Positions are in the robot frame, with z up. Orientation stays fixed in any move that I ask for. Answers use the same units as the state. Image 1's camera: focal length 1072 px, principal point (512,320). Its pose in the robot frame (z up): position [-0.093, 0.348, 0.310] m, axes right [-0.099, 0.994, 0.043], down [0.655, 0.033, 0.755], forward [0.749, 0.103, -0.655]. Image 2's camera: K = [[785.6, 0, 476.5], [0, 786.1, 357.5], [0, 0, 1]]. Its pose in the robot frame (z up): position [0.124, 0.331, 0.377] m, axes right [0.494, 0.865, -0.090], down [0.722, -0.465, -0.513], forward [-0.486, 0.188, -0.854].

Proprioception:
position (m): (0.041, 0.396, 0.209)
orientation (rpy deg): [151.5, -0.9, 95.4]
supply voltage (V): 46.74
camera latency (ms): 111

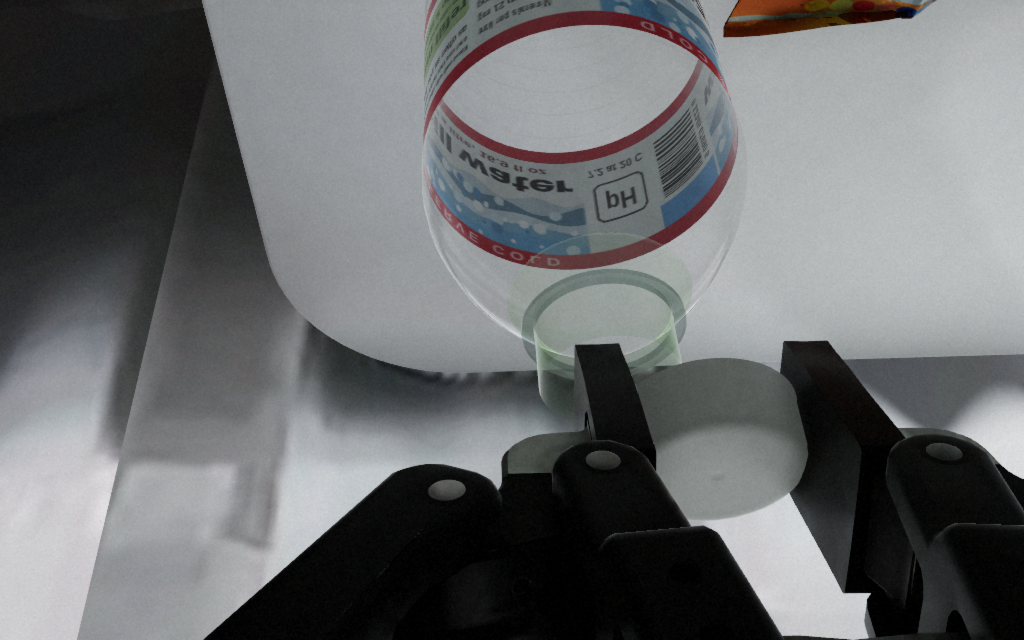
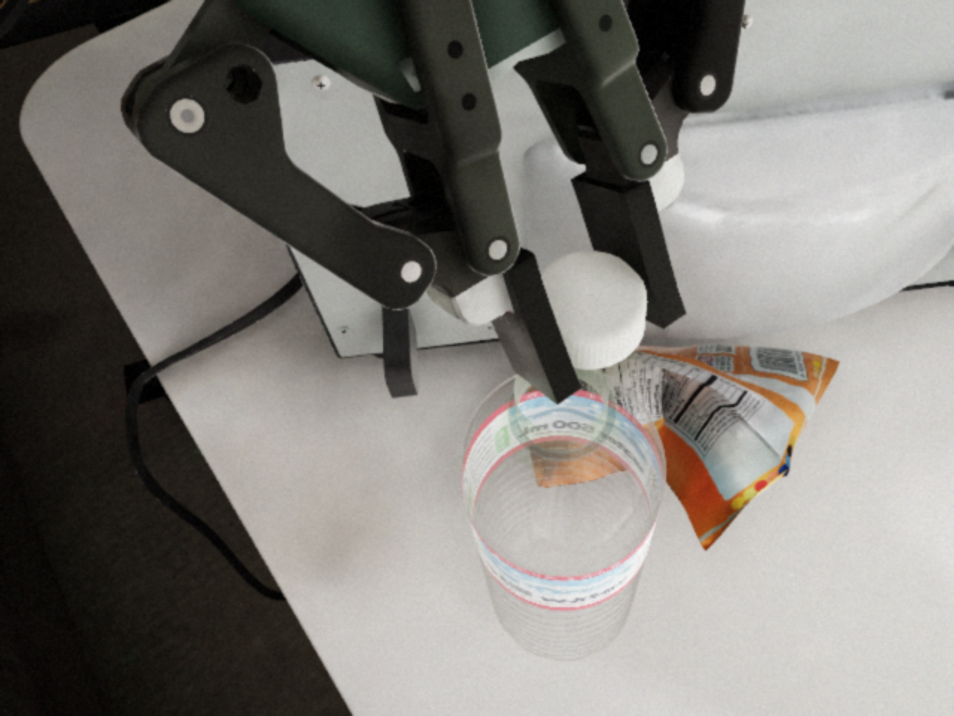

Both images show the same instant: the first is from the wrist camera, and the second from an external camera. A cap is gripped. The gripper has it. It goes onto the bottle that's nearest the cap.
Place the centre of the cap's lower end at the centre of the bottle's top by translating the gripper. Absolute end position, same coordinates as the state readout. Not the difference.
(0.048, 0.384, 0.187)
